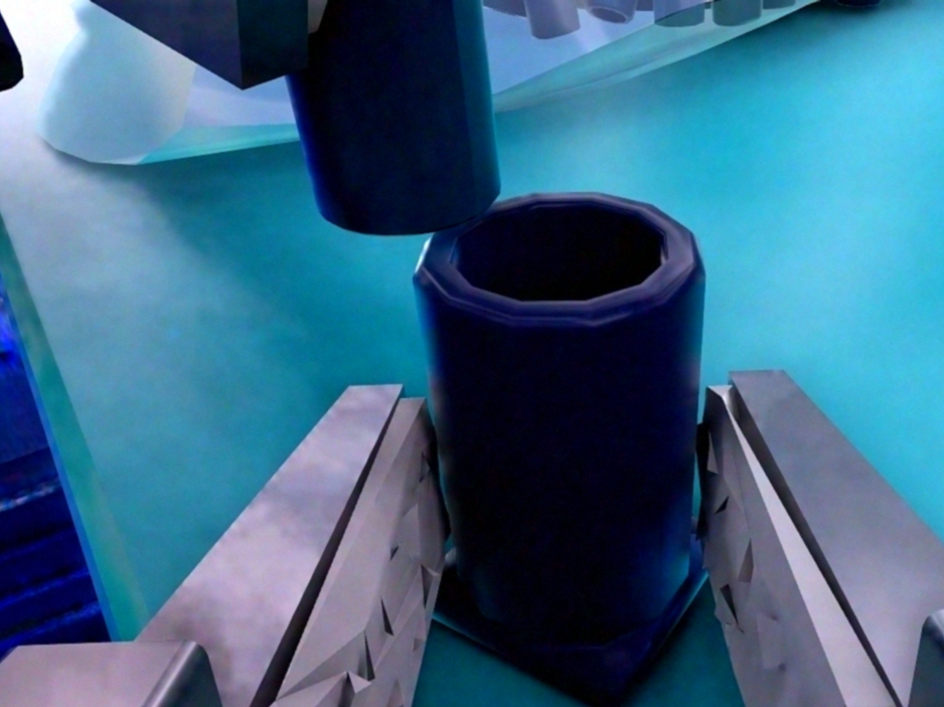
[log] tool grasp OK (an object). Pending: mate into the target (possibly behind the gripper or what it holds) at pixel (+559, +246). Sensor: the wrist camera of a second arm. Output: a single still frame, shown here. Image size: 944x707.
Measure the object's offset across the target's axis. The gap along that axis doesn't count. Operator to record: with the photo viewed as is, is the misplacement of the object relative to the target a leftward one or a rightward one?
Leftward
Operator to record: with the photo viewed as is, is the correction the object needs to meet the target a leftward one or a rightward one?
Rightward
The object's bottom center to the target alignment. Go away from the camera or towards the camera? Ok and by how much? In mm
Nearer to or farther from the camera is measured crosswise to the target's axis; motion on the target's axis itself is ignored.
7 mm towards
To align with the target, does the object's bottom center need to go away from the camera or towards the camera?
towards
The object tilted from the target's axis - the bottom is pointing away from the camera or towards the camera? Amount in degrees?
1° towards
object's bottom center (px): (411,200)
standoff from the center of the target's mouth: 1 mm
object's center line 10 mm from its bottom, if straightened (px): (385,42)
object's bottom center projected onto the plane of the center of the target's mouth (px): (413,215)
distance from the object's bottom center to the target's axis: 12 mm
